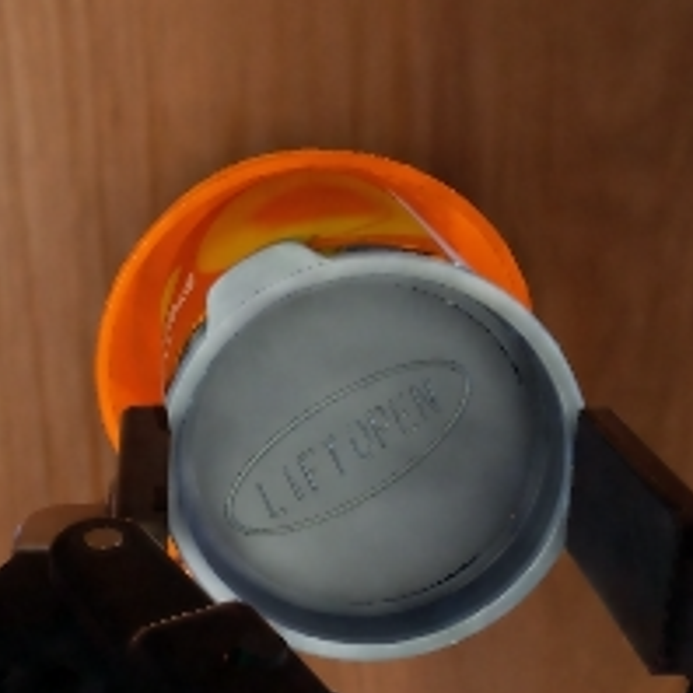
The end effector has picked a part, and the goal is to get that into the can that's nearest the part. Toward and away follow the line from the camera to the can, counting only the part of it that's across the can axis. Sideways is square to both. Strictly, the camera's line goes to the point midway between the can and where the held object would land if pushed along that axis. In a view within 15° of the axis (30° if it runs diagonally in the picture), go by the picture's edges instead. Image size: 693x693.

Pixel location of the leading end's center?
(361, 445)

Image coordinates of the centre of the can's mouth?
(348, 415)

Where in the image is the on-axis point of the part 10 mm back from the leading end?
(373, 469)

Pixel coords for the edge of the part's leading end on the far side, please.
(427, 602)

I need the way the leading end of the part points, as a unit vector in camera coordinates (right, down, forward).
[-0.03, -0.20, 0.98]

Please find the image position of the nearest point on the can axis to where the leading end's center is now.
(361, 448)

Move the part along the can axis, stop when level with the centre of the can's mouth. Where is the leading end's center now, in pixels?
(348, 413)

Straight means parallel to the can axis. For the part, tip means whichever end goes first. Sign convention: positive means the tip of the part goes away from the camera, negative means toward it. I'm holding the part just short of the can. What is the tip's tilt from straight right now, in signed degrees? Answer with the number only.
6

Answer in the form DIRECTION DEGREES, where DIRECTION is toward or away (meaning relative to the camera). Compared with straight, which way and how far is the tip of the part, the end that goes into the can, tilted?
away 6

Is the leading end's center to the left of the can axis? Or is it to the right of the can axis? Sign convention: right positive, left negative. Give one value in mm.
0.2
